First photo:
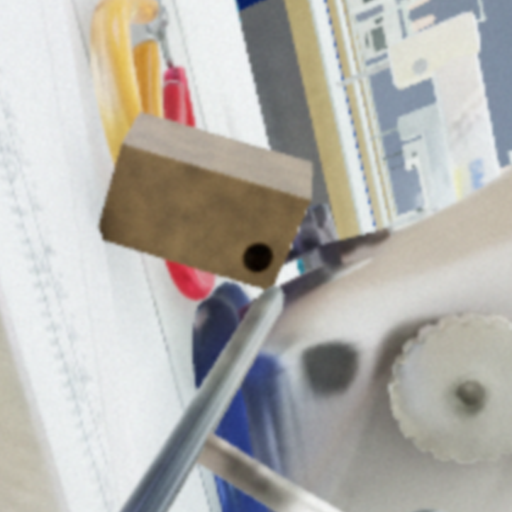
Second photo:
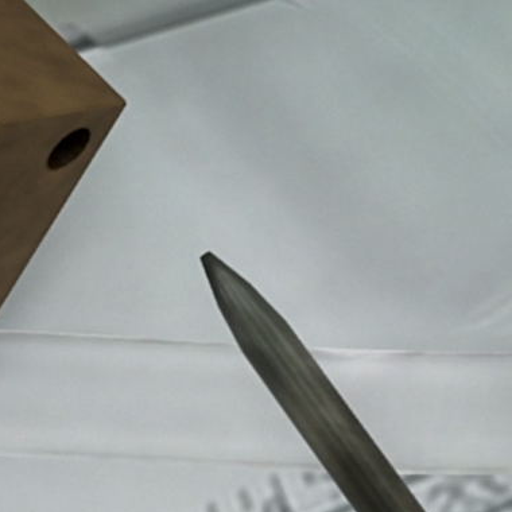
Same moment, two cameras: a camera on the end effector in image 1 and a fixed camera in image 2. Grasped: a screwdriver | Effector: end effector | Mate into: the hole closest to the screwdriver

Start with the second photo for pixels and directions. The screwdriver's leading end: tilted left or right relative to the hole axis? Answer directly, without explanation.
right
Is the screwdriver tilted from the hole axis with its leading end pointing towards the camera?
yes
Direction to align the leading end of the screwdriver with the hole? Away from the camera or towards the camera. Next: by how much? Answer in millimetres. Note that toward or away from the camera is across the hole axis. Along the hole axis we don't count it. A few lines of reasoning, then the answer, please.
The second photo: leading end at (204, 253), hole at (69, 148)
The first photo: leading end at (277, 289), hole at (257, 258)
Let g be the gap along the axis, d the offset away from the second photo's camera, and s the offset to the right in the second photo
s ≈ 2.9 mm
In the second photo it looks 19.9 mm out along the axis: 0.91 g + 0.41 d = 19.9
In the first photo it looks 5.6 mm across the axis (right is positive): -0.73 d + 0.68 s = 5.6
Solving: g = 24.1 mm, d = -5.0 mm
Final answer: away, 5.0 mm
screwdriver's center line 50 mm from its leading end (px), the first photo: (230, 360)
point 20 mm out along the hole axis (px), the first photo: (253, 286)
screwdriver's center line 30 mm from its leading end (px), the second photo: (353, 467)
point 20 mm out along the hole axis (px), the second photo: (172, 255)
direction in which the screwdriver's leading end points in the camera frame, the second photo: [-0.57, -0.79, 0.23]
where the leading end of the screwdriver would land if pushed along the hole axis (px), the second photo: (74, 121)
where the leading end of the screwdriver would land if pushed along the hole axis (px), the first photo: (281, 254)
